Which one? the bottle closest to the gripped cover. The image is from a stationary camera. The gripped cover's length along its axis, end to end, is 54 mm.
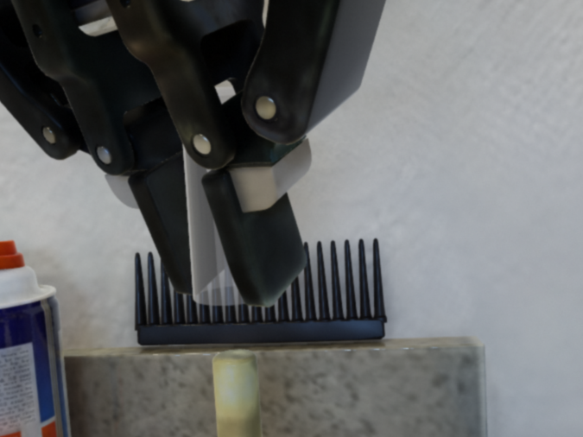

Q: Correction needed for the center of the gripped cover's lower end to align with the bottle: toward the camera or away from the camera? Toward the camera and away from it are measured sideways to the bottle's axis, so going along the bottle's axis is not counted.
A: Toward

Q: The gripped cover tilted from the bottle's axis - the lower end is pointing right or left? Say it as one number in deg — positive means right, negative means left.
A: 0

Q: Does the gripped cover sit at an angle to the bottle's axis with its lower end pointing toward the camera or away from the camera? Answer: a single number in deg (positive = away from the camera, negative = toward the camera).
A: +3

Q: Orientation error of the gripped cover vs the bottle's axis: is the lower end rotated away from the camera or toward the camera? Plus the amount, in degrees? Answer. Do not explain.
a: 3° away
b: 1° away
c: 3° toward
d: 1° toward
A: a
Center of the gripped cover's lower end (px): (232, 295)
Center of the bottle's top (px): (234, 354)
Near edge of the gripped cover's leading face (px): (233, 305)
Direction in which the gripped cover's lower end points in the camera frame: [0.07, 0.99, 0.13]
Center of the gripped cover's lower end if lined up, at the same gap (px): (230, 297)
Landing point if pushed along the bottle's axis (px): (236, 352)
